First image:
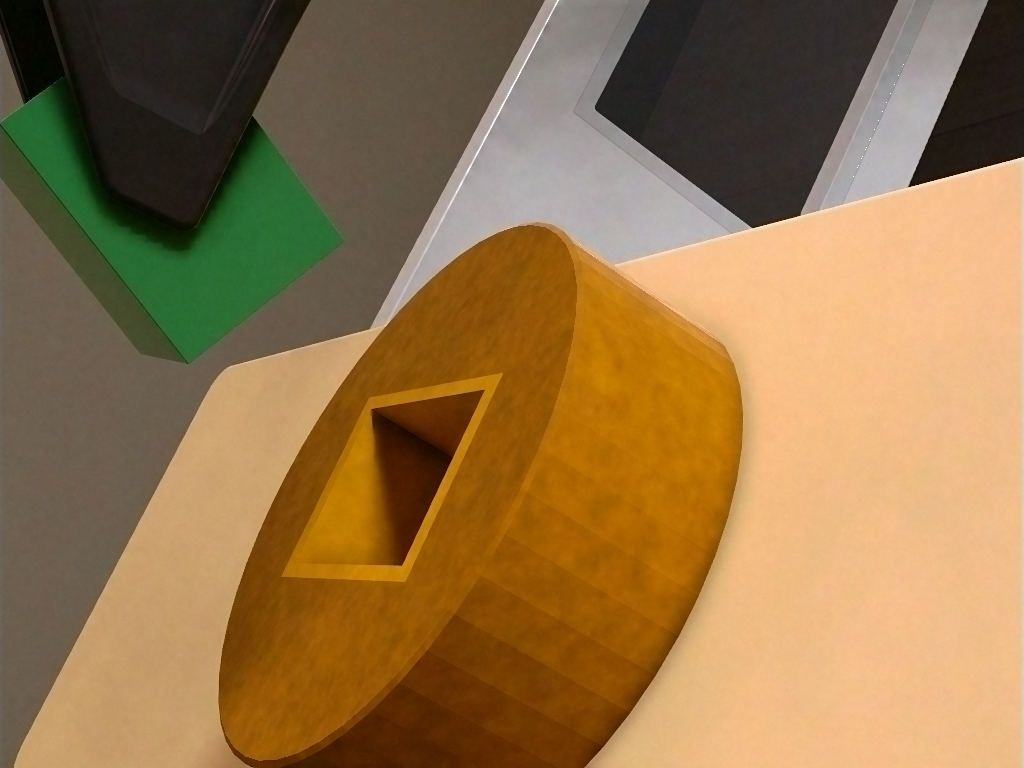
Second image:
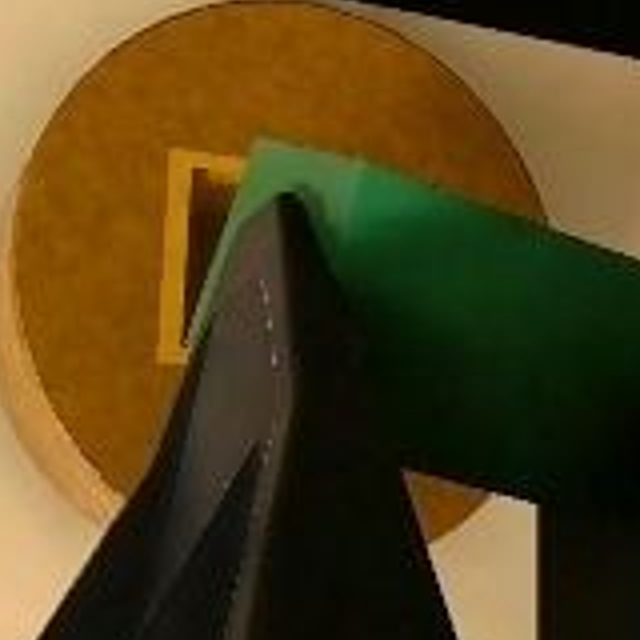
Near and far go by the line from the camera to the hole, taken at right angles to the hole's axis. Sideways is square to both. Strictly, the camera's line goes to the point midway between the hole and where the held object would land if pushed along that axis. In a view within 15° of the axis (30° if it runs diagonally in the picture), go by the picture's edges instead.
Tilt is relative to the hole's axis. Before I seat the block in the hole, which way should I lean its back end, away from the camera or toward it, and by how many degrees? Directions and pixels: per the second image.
Away from the camera, by 13 degrees.
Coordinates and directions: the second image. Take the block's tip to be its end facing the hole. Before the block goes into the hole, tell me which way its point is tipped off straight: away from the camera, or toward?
Away
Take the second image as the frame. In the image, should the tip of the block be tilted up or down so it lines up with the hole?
down
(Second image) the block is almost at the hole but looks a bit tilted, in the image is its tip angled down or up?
its tip is angled up.
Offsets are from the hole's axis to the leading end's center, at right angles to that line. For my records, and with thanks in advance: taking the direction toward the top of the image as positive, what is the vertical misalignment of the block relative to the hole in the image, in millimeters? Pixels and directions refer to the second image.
-5.0 mm
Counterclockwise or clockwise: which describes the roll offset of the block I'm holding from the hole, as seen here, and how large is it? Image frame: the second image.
Clockwise, 11°.
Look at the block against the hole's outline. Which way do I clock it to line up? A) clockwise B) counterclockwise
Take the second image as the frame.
B
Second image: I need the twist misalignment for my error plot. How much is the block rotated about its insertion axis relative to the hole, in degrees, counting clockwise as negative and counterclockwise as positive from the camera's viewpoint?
-11°
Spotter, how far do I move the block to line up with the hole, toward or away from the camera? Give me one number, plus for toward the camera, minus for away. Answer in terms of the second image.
-10.6 mm
